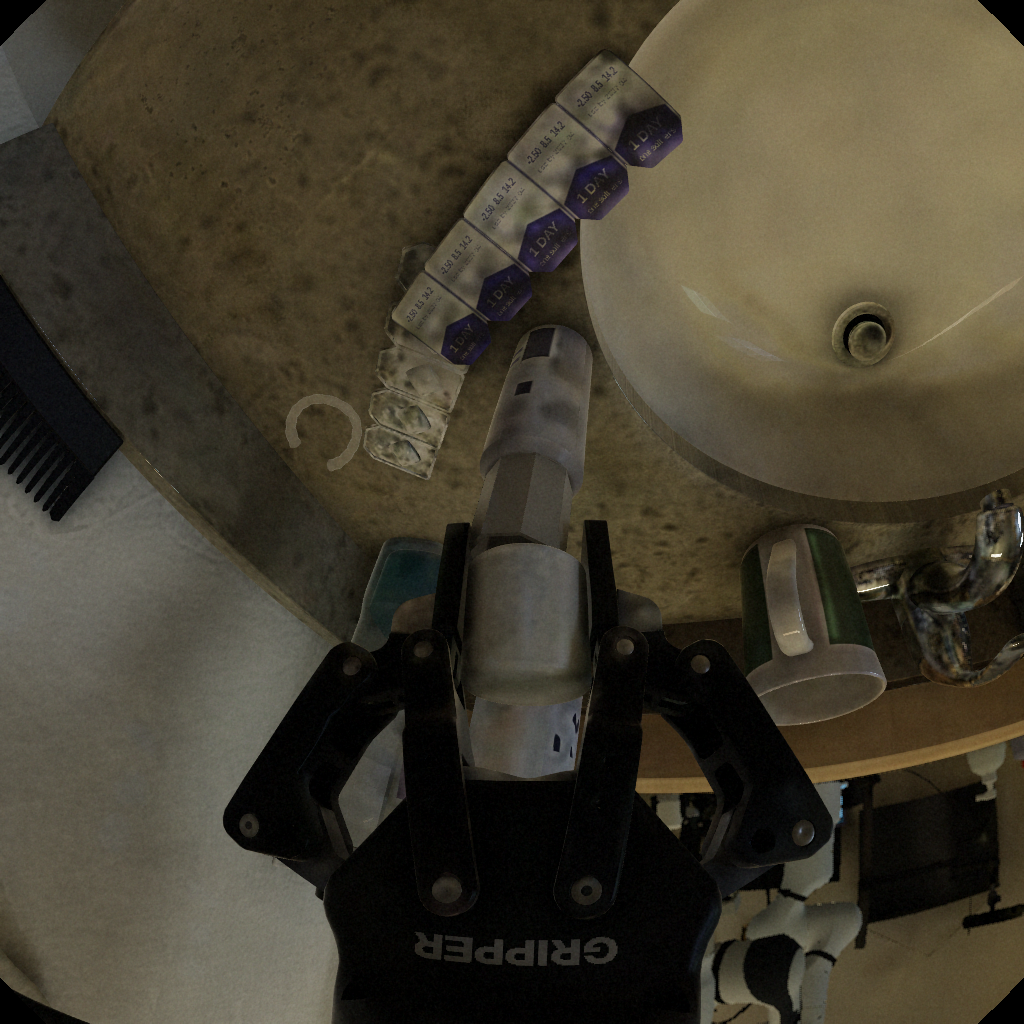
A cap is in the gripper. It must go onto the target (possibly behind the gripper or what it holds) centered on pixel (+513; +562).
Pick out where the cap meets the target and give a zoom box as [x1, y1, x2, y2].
[410, 500, 630, 720]
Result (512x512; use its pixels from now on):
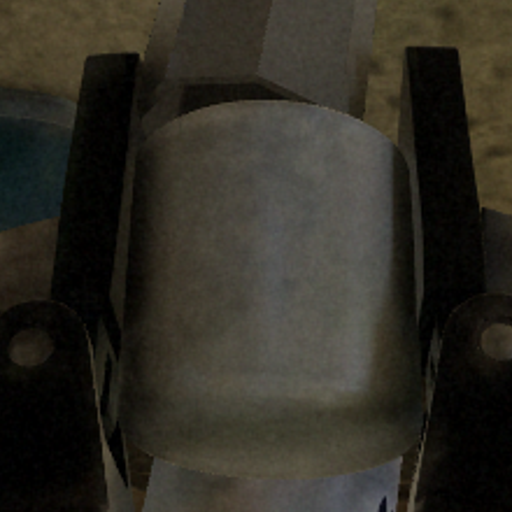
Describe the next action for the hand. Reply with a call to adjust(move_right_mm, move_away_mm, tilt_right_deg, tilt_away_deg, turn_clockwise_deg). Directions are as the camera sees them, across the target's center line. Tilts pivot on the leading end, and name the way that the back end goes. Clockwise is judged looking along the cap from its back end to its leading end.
adjust(-4.5, -1.5, -7, 0, 0)
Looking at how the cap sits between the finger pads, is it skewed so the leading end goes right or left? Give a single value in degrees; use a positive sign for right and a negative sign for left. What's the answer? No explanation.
1
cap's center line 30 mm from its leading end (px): (265, 390)
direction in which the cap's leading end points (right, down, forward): [0.04, -0.77, 0.63]
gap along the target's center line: 1.9 mm
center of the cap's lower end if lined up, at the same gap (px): (238, 157)
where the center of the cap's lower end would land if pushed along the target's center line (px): (273, 157)
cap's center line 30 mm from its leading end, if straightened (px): (232, 385)
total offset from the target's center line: 4.7 mm
